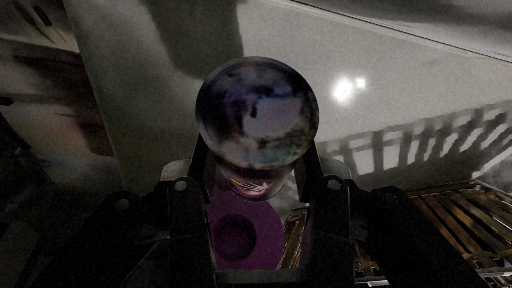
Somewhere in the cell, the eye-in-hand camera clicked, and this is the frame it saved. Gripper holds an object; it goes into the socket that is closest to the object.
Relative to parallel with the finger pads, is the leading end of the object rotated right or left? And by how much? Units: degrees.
0°
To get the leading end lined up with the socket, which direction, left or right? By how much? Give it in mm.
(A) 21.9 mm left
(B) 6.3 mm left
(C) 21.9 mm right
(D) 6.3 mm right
A
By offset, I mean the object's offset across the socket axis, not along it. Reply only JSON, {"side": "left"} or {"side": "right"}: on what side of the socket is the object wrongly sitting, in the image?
{"side": "right"}
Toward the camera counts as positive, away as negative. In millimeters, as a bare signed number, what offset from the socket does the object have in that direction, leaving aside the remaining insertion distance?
-10.9
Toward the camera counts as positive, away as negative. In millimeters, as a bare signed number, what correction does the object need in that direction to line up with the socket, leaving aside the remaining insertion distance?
10.9
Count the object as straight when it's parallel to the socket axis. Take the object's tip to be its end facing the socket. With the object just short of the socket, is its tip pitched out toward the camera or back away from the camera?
Back away from the camera
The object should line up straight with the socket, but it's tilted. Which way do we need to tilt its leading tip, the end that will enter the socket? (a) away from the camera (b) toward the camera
b
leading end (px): (254, 169)
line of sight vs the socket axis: 18°
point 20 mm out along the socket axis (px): (232, 228)
